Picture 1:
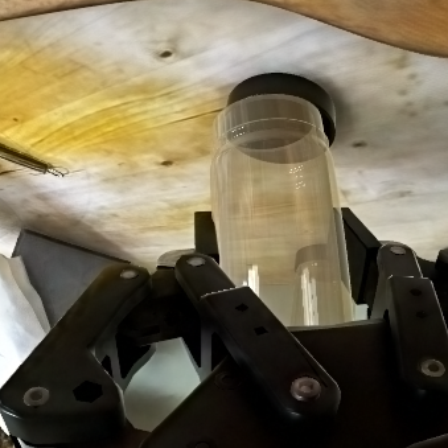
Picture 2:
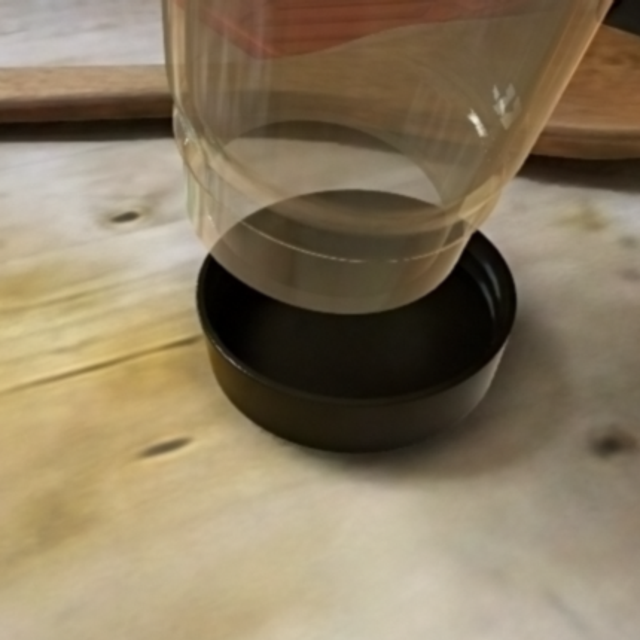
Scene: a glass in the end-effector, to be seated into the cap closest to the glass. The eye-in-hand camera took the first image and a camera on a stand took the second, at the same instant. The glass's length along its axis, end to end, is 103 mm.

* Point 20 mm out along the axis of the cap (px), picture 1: (275, 170)
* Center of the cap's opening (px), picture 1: (278, 132)
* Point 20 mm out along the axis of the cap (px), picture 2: (362, 157)
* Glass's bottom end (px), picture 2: (328, 201)

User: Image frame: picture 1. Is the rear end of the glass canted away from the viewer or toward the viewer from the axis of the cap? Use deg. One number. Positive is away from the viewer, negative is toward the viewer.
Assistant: 7
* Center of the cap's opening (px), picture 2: (355, 280)
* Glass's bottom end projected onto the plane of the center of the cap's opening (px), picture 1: (268, 114)
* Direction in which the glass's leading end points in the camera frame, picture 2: [-0.17, 0.46, 0.87]
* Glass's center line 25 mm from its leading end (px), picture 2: (366, 36)
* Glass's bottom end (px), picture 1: (267, 126)
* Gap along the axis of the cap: 6.1 mm
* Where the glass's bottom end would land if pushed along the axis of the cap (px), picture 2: (328, 234)

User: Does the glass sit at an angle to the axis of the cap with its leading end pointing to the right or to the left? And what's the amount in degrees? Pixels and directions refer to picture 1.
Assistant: Left, 11 degrees

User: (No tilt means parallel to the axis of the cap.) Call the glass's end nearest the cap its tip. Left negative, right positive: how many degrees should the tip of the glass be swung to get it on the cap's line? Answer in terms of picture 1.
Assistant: 11°

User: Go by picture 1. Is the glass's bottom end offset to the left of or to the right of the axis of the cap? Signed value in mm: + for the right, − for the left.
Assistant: -5.2
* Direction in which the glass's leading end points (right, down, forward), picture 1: [-0.01, -0.91, 0.41]

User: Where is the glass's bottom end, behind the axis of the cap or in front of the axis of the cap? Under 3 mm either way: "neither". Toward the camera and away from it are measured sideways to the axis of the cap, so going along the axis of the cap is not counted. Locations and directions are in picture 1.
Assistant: In front

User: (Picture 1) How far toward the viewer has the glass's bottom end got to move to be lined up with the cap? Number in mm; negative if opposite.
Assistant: -11.0
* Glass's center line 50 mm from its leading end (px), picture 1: (278, 245)

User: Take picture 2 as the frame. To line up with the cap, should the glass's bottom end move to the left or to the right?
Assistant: Right

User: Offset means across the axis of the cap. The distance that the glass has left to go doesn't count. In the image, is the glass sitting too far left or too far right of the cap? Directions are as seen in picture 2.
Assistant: Left
